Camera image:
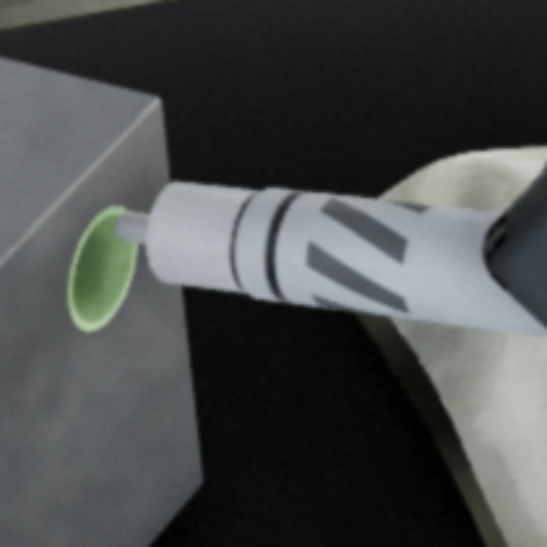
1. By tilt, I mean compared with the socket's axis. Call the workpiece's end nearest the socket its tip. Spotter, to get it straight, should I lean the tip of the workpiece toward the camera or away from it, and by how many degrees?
Toward the camera, 4°
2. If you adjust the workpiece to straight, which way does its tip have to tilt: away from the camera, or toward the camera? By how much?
Toward the camera, 4 degrees
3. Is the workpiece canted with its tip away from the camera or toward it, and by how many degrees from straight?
Tip away from the camera, 4°
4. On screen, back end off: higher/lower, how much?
Higher, 7°
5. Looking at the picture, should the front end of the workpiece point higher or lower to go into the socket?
higher
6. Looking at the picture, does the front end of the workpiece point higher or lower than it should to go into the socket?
lower
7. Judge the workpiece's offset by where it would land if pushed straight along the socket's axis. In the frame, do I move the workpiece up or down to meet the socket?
down
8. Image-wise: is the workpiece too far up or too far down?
Too far up
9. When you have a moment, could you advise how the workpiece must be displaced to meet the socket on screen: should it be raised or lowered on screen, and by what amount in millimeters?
Lowered, 5 mm
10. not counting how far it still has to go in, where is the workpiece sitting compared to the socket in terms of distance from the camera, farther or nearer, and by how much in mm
nearer, 4 mm
